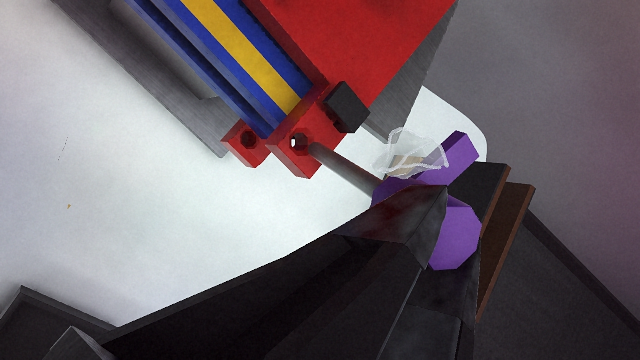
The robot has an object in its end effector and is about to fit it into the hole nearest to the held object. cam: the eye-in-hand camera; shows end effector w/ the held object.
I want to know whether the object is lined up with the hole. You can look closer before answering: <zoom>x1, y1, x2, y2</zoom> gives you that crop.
<zoom>270, 100, 380, 210</zoom>
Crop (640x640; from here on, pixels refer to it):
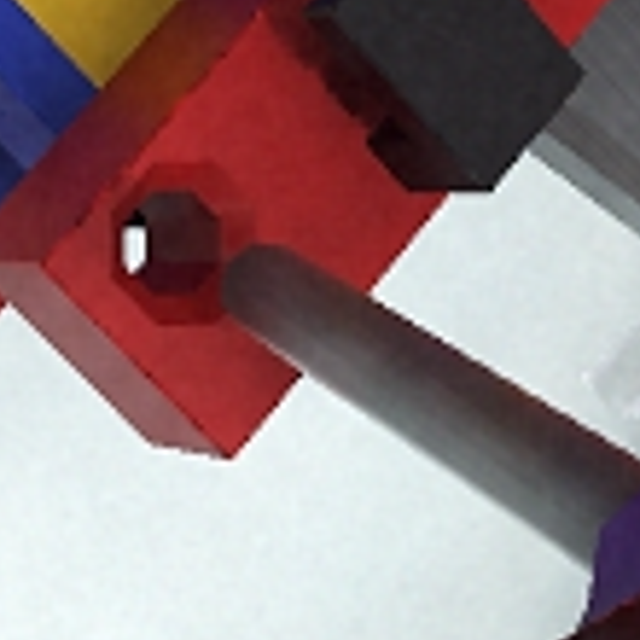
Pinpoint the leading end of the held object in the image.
[238, 270]
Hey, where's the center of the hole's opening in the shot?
[185, 243]
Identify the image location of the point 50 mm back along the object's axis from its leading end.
[556, 478]
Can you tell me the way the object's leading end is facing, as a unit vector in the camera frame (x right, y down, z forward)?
[-0.36, -0.29, 0.89]
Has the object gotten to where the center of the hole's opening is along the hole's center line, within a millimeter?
Yes
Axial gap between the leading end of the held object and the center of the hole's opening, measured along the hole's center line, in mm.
1 mm
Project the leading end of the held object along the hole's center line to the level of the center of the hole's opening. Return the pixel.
[234, 270]
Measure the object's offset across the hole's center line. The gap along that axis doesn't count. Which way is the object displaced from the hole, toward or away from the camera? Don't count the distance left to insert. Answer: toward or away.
away
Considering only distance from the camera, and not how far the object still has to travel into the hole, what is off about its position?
It is too far from the camera
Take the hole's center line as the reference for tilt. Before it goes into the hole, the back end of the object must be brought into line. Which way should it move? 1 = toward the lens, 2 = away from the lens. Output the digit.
2
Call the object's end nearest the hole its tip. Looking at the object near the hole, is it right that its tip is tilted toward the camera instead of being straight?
No
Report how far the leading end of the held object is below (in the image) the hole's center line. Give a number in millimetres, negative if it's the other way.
2
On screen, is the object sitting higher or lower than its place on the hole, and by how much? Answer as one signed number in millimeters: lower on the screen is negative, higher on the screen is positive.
-2 mm
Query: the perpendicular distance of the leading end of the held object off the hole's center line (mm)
4 mm
